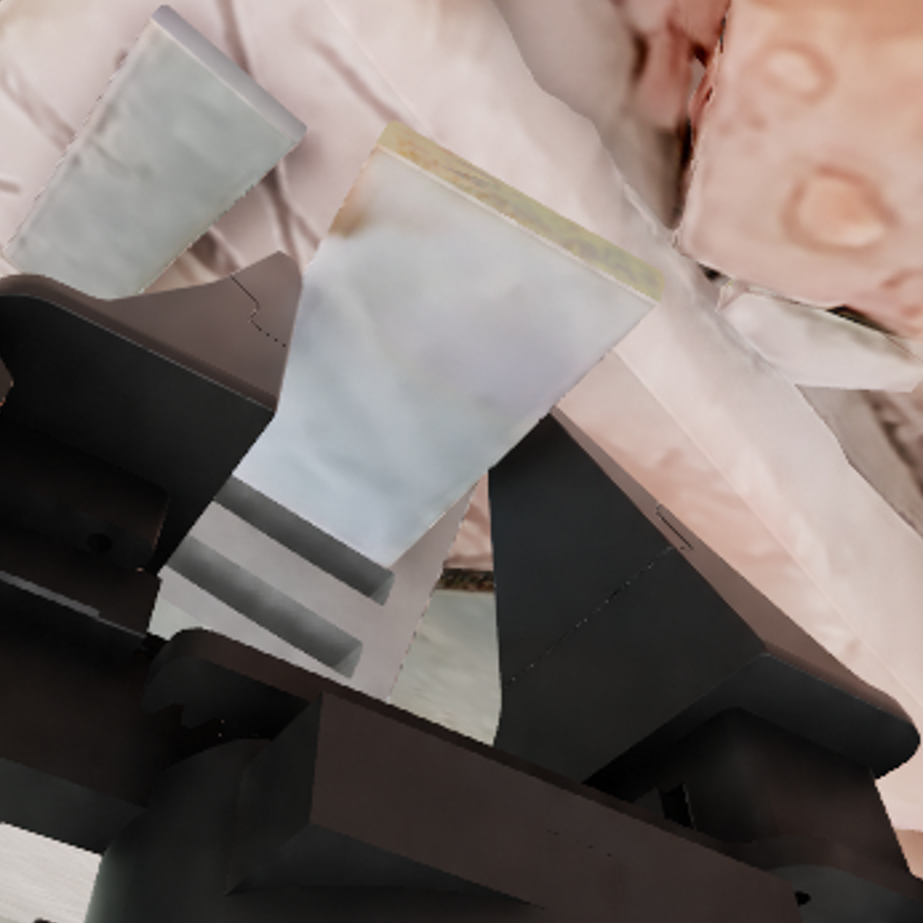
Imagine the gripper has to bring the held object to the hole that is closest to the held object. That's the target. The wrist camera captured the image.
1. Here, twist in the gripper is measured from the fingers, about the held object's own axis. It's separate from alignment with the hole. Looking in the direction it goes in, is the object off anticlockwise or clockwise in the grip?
clockwise
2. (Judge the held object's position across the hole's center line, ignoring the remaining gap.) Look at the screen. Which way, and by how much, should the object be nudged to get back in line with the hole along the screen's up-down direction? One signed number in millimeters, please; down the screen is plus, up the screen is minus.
+2.2 mm
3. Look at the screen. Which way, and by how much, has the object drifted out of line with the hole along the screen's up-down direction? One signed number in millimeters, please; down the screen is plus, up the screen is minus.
-2.2 mm
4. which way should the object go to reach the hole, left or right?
right
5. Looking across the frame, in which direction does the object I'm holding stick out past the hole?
To the left.
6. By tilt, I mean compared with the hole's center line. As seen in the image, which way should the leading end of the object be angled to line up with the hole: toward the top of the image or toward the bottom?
bottom
